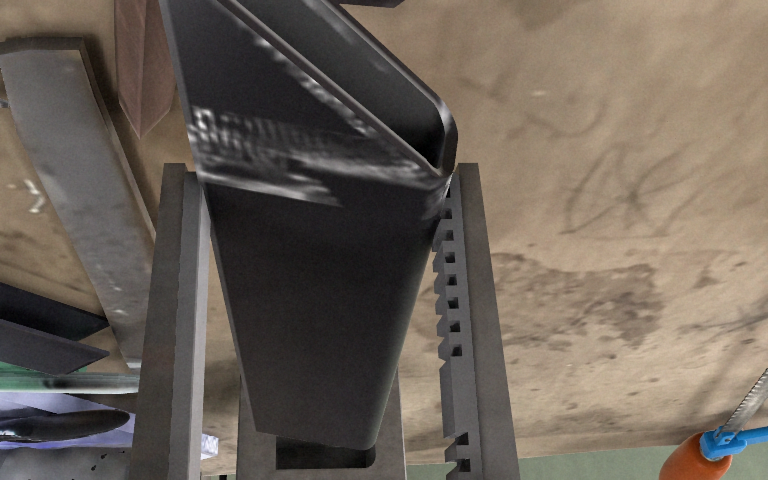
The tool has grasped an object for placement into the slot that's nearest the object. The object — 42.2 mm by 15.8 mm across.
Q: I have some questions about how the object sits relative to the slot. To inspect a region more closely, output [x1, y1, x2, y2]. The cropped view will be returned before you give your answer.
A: [120, 150, 450, 480]
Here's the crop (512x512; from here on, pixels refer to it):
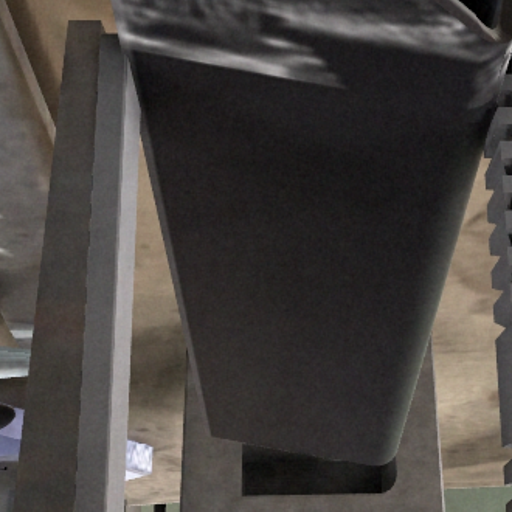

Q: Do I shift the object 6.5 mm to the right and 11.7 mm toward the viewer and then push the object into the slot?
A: Not yet. That move goes the wrong way. Tilt the object's back end 4° to the right, pivoting on its leading end. Roll it 12° anticlockwise, as seen from its back end. Move the object 6.5 mm to the right and 11.7 mm away from the viewer. Then push it straight in.

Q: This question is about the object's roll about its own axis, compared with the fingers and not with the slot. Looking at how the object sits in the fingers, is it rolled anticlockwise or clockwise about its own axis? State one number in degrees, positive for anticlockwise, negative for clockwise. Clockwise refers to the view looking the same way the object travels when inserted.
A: -12
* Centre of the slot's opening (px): x=320, y=463
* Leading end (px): x=307, y=417
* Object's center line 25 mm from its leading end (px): x=309, y=381
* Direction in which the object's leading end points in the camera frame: [-0.09, 0.51, 0.86]
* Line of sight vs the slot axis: 16°
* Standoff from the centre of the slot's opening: 70.9 mm
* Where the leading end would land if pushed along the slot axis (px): x=284, y=497
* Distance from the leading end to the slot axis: 13.4 mm
